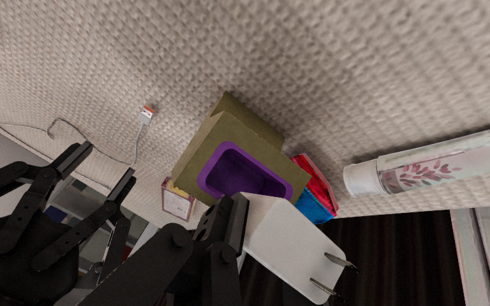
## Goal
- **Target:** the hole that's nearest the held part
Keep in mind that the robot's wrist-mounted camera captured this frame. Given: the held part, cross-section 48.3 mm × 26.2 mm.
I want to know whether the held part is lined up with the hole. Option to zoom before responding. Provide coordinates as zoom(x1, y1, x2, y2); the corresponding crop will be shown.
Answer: zoom(130, 16, 420, 306)
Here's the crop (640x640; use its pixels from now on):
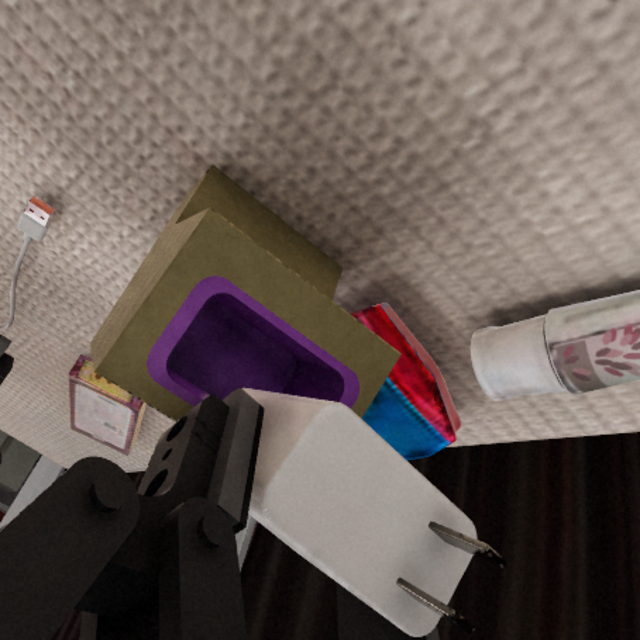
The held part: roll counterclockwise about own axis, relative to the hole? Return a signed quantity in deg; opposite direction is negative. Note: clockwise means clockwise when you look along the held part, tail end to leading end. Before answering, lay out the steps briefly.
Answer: Across its leading end, its midline runs from (246, 512) to (301, 433)
Matched to the hole, that would run from (251, 515) to (297, 429)
So it's rolled about 7° clockwise
Answer: -7
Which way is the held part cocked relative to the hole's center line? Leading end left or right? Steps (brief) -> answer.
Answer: Leading end at (274, 471)
50 mm back along its center line: (382, 522)
If it were straight, that would be at (363, 563)
The difference has a component of 19.9 px right
At about 4.69 px/mm, that's 19.9 / 4.69 = 4.2 mm
Its tail end leans asin(4.2 / 50) = 5° that way, so its leading end points left
Answer: Left
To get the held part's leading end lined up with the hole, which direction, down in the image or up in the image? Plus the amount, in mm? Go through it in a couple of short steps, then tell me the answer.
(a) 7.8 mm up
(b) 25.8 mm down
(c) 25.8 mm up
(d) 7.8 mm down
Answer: Leading end at (274, 471), hole at (260, 376)
Gap along the axis ≈ 5.5 mm
Pushed straight in, it lands at (268, 464)
Its miss has a component of 89.0 px down in the image
Scale that way ≈ 3.45 px/mm
Offset = 89.0 / 3.45 = 25.8 mm
Answer: c
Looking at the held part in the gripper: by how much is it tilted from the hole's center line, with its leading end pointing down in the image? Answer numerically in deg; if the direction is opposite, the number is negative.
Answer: +8
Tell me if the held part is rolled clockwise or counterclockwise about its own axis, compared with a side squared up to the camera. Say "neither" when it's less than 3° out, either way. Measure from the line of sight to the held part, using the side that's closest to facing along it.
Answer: Clockwise
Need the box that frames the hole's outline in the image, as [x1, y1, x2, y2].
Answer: [157, 284, 351, 462]
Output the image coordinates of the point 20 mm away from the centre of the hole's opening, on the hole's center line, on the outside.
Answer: (285, 391)
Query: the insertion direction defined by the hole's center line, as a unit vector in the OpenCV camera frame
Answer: [-0.30, -0.05, 0.95]
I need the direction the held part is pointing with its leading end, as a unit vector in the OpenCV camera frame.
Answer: [-0.38, 0.09, 0.92]
